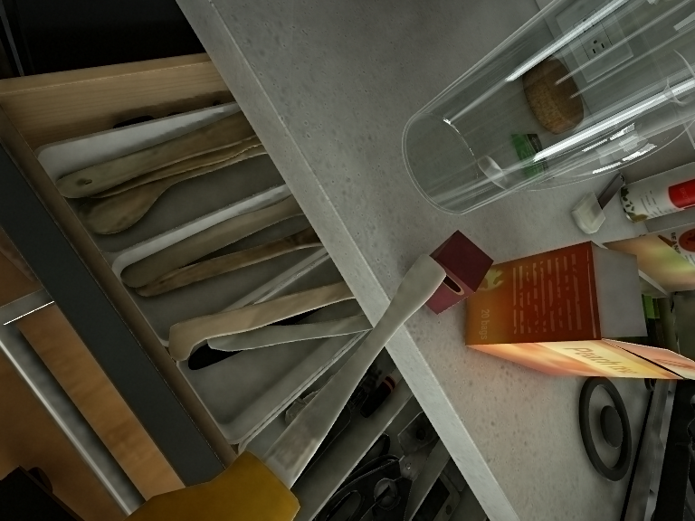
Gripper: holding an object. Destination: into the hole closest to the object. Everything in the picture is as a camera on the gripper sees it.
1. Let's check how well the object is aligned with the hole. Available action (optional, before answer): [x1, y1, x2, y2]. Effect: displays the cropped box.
[350, 190, 490, 330]
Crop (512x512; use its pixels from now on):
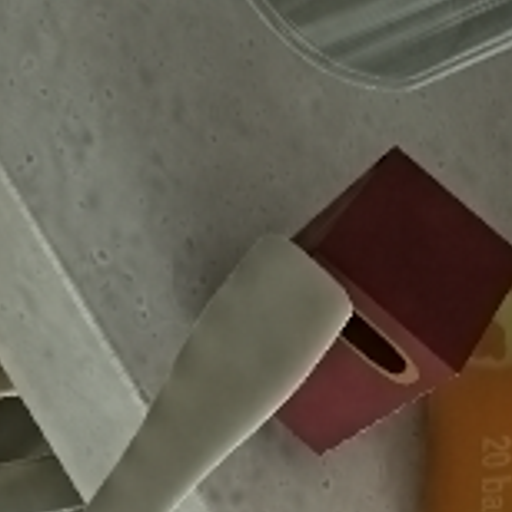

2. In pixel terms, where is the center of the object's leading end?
(310, 268)

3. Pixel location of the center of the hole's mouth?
(357, 331)

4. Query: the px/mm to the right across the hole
5.2

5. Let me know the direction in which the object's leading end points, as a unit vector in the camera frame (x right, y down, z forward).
[0.56, -0.53, 0.64]

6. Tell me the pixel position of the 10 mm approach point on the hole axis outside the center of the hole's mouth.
(334, 363)

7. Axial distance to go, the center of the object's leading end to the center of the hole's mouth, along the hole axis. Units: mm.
5.8 mm

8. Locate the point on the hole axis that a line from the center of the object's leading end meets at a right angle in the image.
(344, 349)

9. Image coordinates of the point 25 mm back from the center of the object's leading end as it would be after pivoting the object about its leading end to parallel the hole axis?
(248, 350)

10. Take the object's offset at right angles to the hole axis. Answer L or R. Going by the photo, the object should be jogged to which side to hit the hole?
R

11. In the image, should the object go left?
No

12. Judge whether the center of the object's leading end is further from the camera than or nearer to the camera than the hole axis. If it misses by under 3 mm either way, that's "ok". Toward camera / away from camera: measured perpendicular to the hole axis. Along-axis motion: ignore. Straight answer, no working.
nearer

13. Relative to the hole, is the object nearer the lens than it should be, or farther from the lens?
Nearer

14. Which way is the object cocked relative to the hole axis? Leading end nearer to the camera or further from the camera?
further

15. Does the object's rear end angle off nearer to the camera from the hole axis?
yes
